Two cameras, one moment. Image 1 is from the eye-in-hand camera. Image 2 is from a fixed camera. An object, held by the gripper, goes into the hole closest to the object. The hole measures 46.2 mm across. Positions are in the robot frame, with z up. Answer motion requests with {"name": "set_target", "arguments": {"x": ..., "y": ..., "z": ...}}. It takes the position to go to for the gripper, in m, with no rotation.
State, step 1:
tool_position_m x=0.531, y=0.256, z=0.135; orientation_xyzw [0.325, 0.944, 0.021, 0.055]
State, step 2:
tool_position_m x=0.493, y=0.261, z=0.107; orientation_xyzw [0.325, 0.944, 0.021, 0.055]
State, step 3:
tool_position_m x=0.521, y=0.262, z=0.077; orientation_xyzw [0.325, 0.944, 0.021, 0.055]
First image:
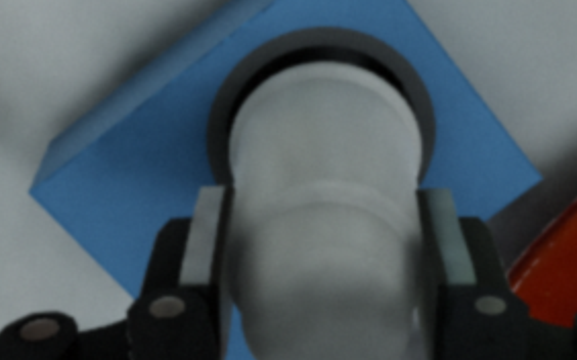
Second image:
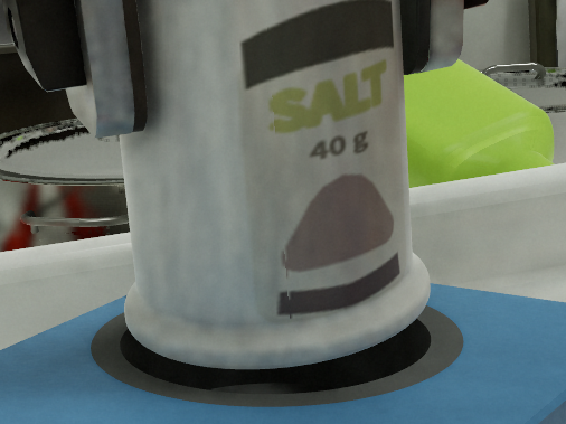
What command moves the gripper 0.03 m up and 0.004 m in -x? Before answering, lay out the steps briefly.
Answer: Now at x=0.521, y=0.262, z=0.077
Move by x=-0.004, y=0.000, z=0.030
x: 0.521 - 0.004 = 0.517
y: 0.262 + 0.000 = 0.262
z: 0.077 + 0.030 = 0.107
So: {"name": "set_target", "arguments": {"x": 0.517, "y": 0.262, "z": 0.107}}
